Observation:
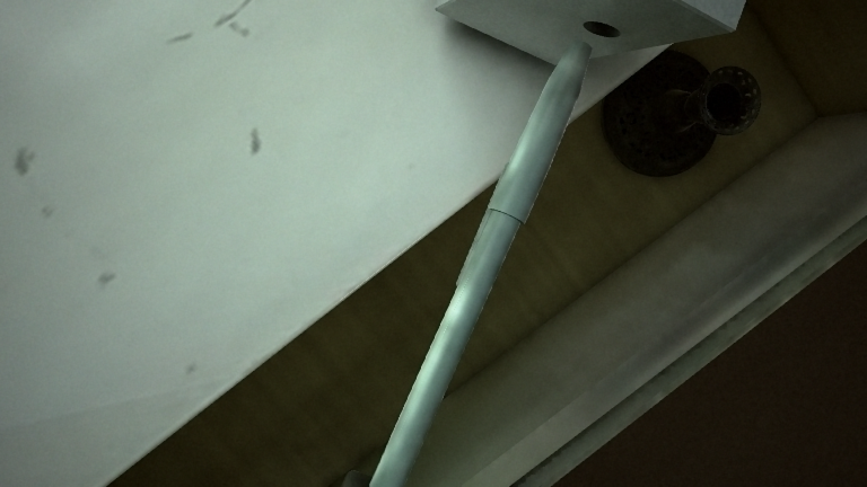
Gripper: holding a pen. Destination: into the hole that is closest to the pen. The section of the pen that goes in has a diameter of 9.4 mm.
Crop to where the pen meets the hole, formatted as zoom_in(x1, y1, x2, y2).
zoom_in(450, 0, 680, 230)
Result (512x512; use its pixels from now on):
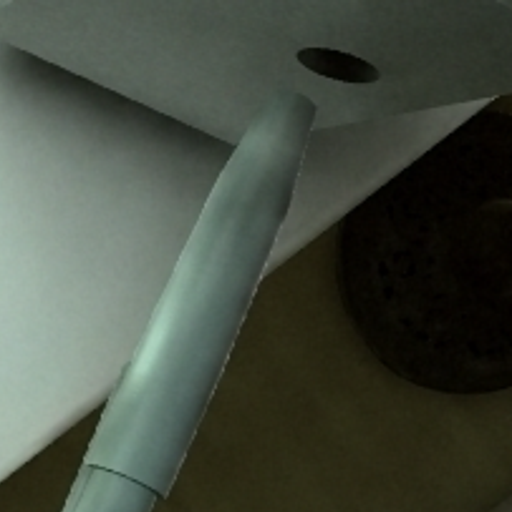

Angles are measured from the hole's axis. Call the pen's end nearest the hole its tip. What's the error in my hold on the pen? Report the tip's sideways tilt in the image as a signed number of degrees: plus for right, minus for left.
5°

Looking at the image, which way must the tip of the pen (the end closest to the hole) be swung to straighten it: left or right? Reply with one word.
left

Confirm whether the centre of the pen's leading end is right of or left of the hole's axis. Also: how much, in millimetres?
3.6 mm left

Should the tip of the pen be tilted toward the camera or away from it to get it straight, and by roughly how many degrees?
Toward the camera, 9°

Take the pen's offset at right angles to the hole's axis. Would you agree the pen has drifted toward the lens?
Yes

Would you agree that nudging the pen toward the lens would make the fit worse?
Yes

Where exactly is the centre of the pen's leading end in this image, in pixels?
x=293, y=102

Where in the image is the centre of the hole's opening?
x=337, y=65

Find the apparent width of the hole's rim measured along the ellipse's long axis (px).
86

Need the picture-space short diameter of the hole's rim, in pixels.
29

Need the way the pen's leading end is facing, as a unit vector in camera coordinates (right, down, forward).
[0.41, -0.91, 0.08]

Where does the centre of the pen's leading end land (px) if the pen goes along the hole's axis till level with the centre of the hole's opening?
x=311, y=50
